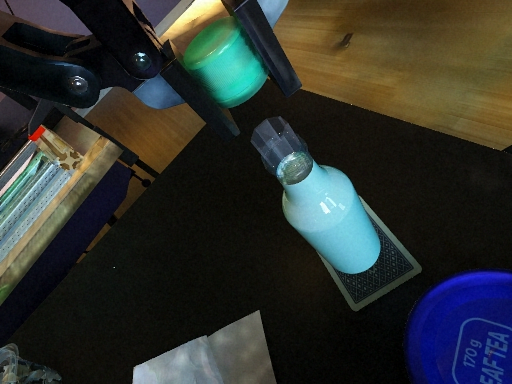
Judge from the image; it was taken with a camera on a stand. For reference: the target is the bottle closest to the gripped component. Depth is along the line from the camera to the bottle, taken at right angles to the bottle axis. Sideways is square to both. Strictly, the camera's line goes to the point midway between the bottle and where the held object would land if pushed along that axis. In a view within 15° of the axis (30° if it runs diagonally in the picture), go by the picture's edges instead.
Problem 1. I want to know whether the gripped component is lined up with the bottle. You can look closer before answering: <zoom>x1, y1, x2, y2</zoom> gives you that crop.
<zoom>160, 0, 380, 220</zoom>
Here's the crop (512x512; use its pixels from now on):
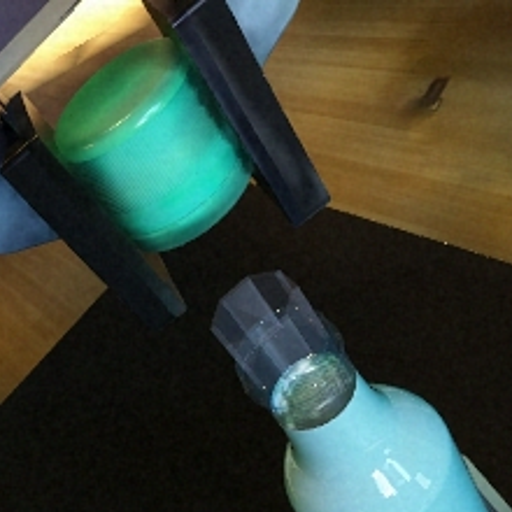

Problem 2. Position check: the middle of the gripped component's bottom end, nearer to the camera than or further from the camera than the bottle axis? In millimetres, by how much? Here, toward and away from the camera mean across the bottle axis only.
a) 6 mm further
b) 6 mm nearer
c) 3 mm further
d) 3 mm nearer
b

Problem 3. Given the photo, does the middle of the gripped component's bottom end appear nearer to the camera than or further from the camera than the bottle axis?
nearer

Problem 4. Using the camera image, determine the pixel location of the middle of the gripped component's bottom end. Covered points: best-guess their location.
(187, 196)

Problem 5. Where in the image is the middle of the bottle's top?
(252, 308)

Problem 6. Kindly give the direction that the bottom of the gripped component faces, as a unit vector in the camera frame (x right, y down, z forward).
[0.50, 0.50, 0.71]

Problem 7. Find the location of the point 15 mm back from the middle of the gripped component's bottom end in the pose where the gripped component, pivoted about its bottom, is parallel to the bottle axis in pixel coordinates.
(136, 122)

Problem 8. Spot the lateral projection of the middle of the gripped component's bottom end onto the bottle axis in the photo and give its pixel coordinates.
(167, 190)

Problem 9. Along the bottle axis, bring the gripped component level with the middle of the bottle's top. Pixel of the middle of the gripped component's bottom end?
(272, 316)

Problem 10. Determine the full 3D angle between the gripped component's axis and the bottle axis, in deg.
1°
